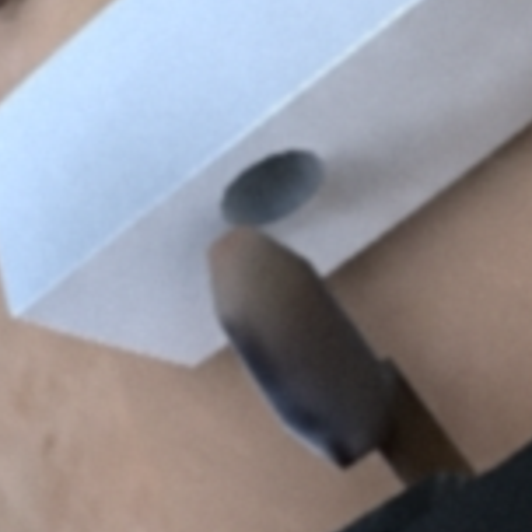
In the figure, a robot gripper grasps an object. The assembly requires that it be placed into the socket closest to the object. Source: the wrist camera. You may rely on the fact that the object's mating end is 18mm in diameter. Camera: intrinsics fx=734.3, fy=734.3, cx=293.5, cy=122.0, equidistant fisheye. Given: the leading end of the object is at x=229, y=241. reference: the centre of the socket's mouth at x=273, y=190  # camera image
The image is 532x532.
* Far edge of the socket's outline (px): x=285, y=217
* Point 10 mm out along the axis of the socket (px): x=299, y=236
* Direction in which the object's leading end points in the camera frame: [-0.56, -0.72, 0.42]
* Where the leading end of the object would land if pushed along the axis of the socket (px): x=221, y=226
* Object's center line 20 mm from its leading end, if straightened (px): x=279, y=342
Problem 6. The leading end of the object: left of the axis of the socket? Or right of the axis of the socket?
Left
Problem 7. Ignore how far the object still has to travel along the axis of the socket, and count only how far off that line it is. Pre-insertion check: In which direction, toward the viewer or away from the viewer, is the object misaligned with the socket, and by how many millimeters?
Away from the viewer, 2 mm
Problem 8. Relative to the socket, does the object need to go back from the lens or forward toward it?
Forward toward the lens, 2 mm.
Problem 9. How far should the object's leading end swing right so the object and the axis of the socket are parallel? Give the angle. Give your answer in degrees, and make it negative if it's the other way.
7.1
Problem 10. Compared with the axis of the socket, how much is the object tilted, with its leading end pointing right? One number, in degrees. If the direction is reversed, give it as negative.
-7.1
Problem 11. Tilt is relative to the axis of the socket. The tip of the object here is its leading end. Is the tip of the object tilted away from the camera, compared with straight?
No
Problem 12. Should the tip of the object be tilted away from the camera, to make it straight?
Yes
